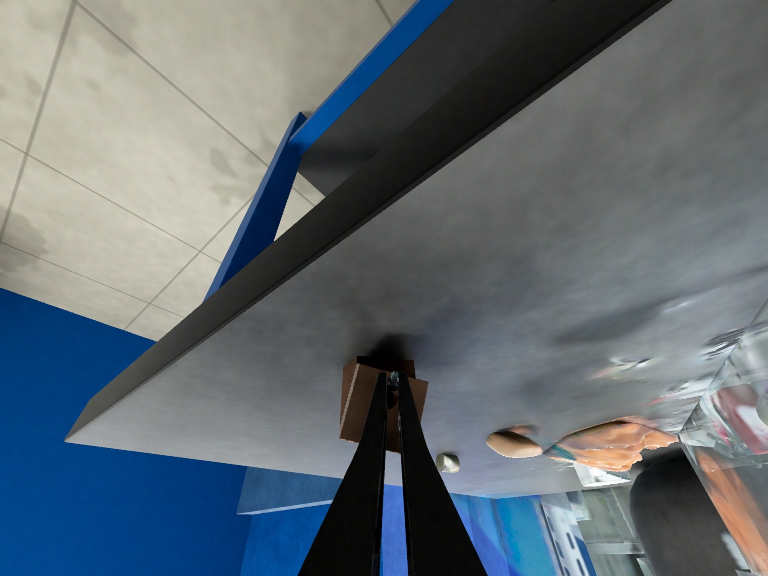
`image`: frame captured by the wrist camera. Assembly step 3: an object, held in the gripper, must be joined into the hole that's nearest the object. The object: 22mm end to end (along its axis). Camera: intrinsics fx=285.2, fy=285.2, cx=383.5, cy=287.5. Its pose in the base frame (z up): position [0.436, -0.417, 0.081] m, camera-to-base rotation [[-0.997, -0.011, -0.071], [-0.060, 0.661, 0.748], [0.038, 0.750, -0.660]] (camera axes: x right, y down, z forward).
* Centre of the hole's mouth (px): x=386, y=397
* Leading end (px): x=392, y=384
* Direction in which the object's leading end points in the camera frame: [-0.02, 0.47, 0.88]
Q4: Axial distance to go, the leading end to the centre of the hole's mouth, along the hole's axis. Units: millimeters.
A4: Can't tell exactly when looking along the axis: roughly 0 to 9 mm. A side view would help.
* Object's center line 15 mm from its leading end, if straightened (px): x=398, y=386
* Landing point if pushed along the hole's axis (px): x=390, y=383
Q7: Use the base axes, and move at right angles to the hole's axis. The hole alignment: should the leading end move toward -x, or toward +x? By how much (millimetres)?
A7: 1.9 mm +x
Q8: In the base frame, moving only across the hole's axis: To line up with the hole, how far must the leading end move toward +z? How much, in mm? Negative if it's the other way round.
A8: 5.6
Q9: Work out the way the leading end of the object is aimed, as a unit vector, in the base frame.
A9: [-0.05, 0.97, -0.23]
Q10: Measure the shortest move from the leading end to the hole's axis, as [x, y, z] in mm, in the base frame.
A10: [1.9, 2.6, 5.6]
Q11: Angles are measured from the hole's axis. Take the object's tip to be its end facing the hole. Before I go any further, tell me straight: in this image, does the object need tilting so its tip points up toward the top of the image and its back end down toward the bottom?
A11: Yes
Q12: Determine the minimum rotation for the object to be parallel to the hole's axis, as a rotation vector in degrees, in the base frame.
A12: [-13, -2, -7]
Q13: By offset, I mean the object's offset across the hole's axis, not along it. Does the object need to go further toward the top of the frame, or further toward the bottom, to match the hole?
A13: Further toward the bottom
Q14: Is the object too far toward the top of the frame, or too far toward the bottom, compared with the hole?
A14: Too far toward the top
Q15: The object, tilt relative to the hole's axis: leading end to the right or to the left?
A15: Right
